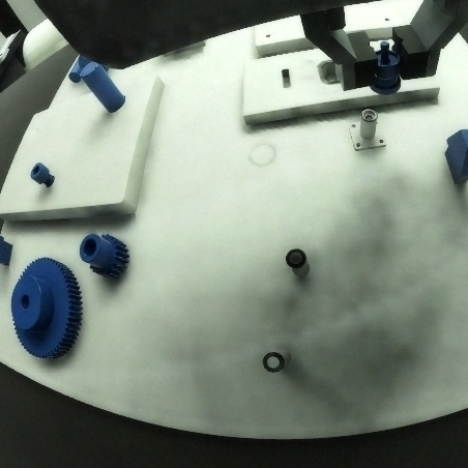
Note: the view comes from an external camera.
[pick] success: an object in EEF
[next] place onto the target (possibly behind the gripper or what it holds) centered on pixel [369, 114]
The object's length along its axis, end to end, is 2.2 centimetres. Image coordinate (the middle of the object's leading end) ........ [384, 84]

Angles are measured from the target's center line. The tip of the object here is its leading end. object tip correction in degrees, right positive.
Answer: -4.3
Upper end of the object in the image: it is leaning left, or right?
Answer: left
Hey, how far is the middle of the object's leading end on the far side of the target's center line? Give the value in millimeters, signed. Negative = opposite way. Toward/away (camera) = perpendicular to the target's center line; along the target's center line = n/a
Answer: +4.1
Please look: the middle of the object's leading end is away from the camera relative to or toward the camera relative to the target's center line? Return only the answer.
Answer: away
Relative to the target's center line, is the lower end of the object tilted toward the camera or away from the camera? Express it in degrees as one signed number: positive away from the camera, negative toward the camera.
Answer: -2.4
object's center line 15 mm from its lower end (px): [384, 57]
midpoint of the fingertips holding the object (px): [384, 74]
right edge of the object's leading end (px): [400, 86]
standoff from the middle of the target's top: 17.3 mm
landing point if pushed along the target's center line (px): [381, 110]
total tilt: 5.0 degrees
